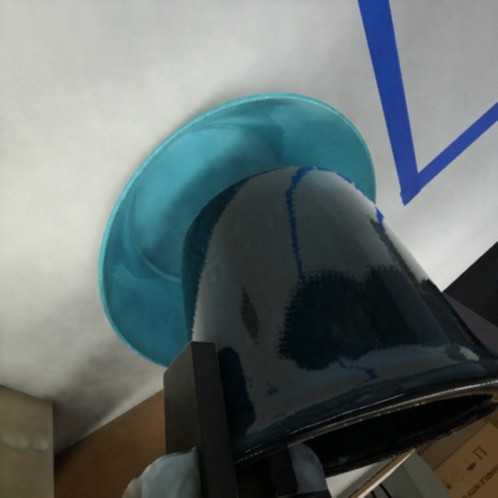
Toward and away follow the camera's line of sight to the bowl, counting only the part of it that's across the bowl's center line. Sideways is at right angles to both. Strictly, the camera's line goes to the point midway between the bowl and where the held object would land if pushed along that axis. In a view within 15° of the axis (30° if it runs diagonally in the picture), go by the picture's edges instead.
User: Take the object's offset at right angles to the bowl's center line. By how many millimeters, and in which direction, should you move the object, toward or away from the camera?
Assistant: 17.6 mm away from the camera
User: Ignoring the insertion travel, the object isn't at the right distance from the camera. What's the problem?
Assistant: It's too close to the camera.
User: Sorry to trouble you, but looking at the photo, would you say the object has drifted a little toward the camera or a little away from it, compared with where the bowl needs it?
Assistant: toward
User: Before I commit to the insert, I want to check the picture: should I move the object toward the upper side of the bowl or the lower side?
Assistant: Move it toward the lower side in the picture.
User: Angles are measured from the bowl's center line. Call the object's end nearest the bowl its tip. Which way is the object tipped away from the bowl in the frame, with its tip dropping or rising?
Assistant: rising
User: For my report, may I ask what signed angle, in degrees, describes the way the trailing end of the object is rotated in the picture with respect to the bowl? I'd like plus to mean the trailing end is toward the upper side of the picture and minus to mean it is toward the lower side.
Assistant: -19.5°
